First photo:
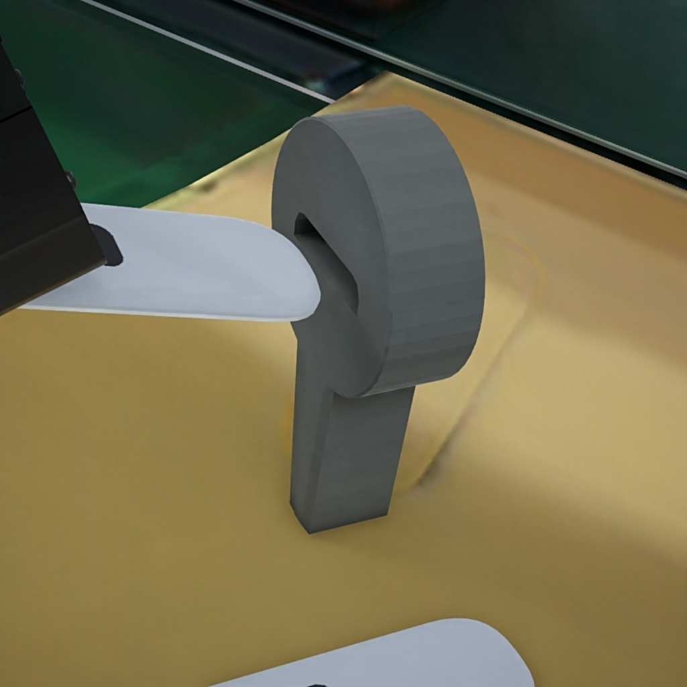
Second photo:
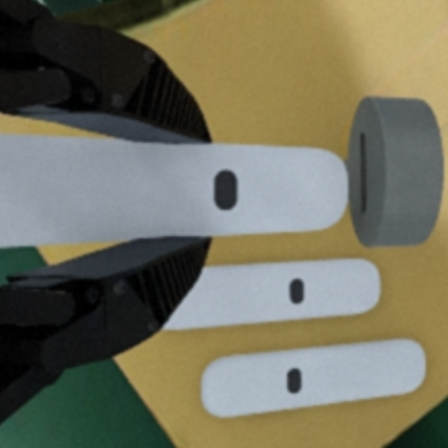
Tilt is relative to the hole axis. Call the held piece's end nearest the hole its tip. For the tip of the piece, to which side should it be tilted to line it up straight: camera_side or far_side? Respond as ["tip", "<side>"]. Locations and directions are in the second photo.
["tip", "camera_side"]

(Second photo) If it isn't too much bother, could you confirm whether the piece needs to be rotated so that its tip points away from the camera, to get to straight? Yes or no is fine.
No

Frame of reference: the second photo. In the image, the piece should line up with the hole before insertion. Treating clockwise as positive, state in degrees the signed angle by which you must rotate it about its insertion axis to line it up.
-6°

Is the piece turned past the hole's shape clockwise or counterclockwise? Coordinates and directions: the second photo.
clockwise

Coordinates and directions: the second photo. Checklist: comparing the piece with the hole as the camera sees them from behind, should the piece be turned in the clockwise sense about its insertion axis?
No

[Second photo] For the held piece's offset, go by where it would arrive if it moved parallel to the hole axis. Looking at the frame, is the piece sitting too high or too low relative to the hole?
Too low

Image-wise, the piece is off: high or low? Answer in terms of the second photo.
Low

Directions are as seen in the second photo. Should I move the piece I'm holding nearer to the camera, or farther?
I should move it farther.
